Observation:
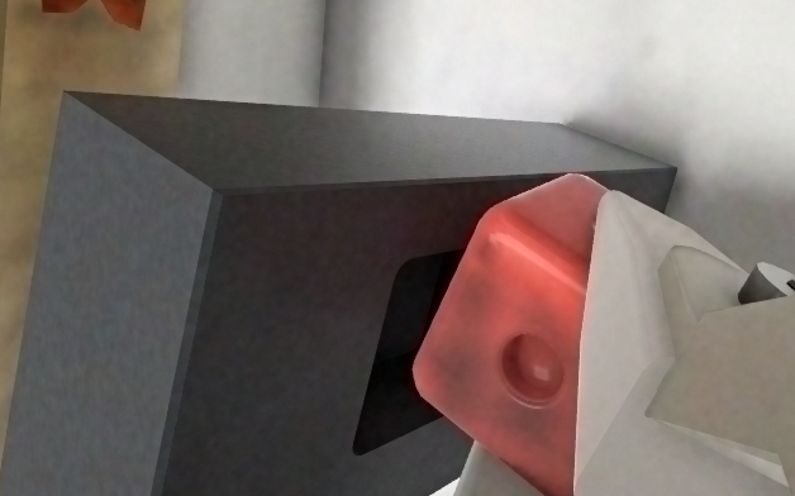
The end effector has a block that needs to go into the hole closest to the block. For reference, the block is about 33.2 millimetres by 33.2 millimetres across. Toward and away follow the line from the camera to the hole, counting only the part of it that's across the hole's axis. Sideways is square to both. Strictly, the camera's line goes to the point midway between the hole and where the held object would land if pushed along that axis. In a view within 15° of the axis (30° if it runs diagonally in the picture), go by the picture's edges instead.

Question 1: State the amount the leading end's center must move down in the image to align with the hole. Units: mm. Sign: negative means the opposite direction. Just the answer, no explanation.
+13.9

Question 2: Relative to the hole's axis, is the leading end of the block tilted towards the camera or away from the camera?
towards

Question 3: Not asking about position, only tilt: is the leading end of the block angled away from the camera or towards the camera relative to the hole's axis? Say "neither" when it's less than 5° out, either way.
towards

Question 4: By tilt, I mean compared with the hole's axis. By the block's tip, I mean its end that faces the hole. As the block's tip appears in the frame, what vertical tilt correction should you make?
Tip tilted down

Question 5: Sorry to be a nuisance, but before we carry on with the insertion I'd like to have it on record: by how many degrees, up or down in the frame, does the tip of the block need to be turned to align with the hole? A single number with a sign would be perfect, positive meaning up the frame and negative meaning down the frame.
-5°

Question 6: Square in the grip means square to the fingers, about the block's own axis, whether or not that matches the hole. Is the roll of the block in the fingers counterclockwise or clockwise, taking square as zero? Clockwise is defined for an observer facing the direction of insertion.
counterclockwise

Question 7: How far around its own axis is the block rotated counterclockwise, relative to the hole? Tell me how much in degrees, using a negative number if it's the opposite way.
+3

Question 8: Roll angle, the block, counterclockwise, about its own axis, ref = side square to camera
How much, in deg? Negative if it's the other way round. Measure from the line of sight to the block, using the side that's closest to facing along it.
+30

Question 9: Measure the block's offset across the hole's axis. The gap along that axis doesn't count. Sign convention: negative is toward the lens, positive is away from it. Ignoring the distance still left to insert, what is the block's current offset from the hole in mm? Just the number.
-10.0

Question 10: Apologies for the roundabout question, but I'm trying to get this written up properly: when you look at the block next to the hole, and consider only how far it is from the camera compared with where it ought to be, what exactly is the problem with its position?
It's too close to the camera
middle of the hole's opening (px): (449, 337)
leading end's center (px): (493, 264)
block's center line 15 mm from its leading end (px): (568, 317)
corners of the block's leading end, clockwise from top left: (481, 202), (573, 165), (502, 307), (397, 383)
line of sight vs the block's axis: 74°
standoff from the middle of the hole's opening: 6.4 mm
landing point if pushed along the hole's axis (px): (465, 249)
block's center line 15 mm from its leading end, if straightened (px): (566, 304)
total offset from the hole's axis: 17.1 mm
